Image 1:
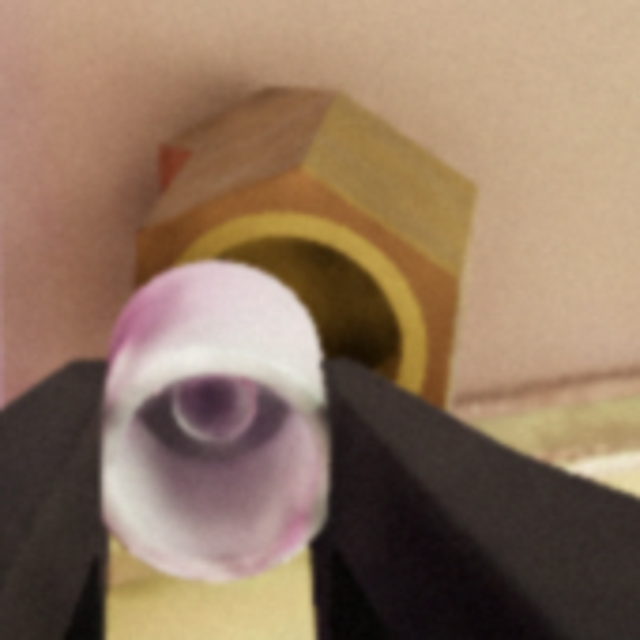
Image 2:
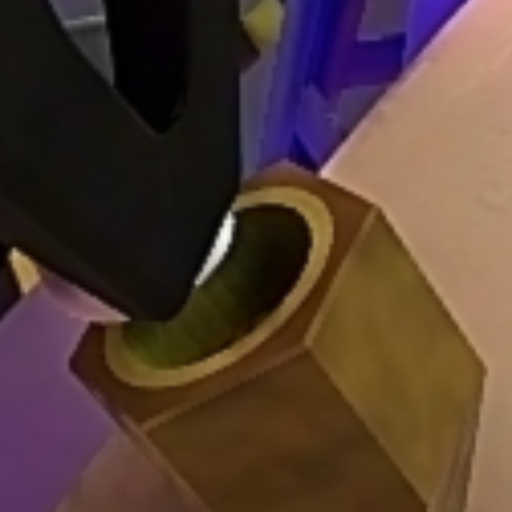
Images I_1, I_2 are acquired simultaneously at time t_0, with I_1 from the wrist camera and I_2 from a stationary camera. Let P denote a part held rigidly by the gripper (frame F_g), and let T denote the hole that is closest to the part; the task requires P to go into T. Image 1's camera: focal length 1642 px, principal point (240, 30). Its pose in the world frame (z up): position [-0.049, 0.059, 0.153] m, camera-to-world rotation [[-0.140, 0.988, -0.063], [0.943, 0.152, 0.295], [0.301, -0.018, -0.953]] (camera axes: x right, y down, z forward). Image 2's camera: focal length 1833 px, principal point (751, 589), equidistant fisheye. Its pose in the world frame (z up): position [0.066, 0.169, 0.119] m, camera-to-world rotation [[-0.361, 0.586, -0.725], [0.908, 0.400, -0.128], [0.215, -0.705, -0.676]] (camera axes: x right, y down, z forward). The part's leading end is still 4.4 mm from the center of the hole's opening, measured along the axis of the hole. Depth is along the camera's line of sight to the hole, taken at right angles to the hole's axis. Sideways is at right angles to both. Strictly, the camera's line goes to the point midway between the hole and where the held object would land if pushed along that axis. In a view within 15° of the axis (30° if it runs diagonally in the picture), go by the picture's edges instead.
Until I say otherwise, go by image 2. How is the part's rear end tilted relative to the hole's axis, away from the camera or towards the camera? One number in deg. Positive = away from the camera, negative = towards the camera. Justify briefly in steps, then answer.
If it were straight, the part would be seen about 61° from end-on
It's seen about 53° from end-on
Its rear end leans 61 - 53 = 8° towards the camera, so its leading end points away from the camera
=> -8

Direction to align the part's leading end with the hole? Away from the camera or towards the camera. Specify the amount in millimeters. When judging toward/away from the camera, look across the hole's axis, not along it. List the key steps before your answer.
Image 2: leading end at (140, 252), hole at (215, 283)
Image 1: leading end at (214, 358), hole at (288, 342)
Let g be the gap along the axis, d the offset away from image 2's camera, and s the offset to the right in image 2
s ≈ -3.2 mm
In image 2 it looks 5.7 mm out along the axis: 0.85 g + 0.52 d + 0.01 s = 5.7
In image 1 it looks -4.7 mm across the axis (right is positive): -0.92 d + 0.38 s = -4.7
Solving: g = 4.4 mm, d = 3.8 mm
=> towards, 3.8 mm

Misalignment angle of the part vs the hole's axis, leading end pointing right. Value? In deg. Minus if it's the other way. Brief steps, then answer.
Leading end at (140, 252)
10 mm back along its center line: (97, 157)
If it were straight, that would be at (71, 164)
The difference has a component of 24.0 px right
At about 13.24 px/mm, that's 24.0 / 13.24 = 1.8 mm
Its rear end leans asin(1.8 / 10) = 10° that way, so its leading end points left
=> -10

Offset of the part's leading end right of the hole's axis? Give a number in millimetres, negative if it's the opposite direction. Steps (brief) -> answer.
Leading end at (140, 252), hole at (215, 283)
Gap along the axis ≈ 4.4 mm
Pushed straight in, it lands at (169, 289)
Its miss has a component of 39.8 px left
Scale that way ≈ 12.58 px/mm
Offset = 39.8 / 12.58 = 3.2 mm
=> -3.2
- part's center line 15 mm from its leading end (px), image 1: (215, 451)
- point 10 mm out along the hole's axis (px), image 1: (263, 402)
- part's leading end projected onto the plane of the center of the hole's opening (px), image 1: (226, 334)
